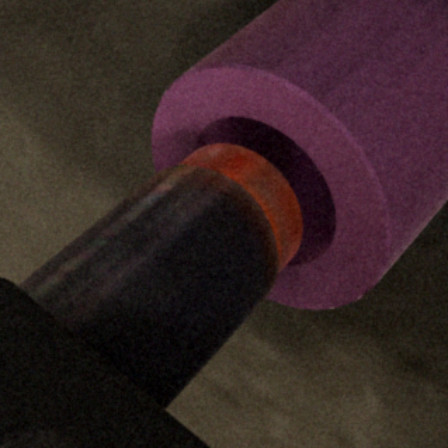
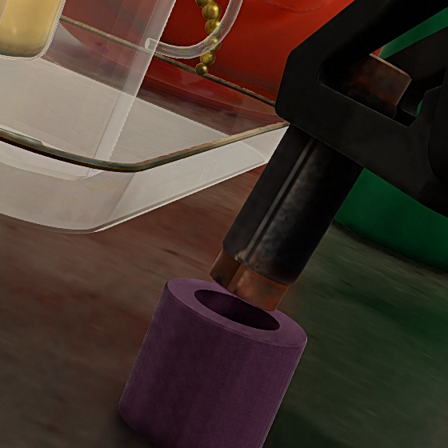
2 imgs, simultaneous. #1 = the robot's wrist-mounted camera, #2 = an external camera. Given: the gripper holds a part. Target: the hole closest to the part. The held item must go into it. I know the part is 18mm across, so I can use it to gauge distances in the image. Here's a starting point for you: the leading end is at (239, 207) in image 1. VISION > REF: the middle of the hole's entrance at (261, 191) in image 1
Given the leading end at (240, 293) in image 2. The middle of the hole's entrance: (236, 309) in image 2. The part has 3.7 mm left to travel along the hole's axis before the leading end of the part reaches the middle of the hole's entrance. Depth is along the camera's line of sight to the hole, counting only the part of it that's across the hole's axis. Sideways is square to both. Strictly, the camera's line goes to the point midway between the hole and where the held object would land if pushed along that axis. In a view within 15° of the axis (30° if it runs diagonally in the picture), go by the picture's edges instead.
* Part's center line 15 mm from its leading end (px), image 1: (172, 271)
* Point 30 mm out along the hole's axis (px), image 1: (97, 346)
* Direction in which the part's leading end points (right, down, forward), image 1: [0.54, -0.32, 0.78]
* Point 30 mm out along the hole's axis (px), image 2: (288, 183)
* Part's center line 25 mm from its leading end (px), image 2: (299, 193)
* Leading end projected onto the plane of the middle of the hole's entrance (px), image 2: (234, 308)
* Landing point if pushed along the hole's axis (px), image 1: (257, 190)
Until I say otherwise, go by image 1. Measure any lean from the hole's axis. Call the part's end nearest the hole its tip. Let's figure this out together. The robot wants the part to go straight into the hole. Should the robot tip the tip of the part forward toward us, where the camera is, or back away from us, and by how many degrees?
Forward toward us, 9 degrees.
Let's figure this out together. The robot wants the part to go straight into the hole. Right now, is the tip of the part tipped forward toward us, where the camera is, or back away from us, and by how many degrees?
Back away from us, 9 degrees.
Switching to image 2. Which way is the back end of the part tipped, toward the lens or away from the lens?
Away from the lens
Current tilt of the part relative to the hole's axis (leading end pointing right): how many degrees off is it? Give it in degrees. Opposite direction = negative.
-8
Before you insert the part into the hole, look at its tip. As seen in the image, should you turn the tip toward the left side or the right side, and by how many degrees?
The right side, 8 degrees
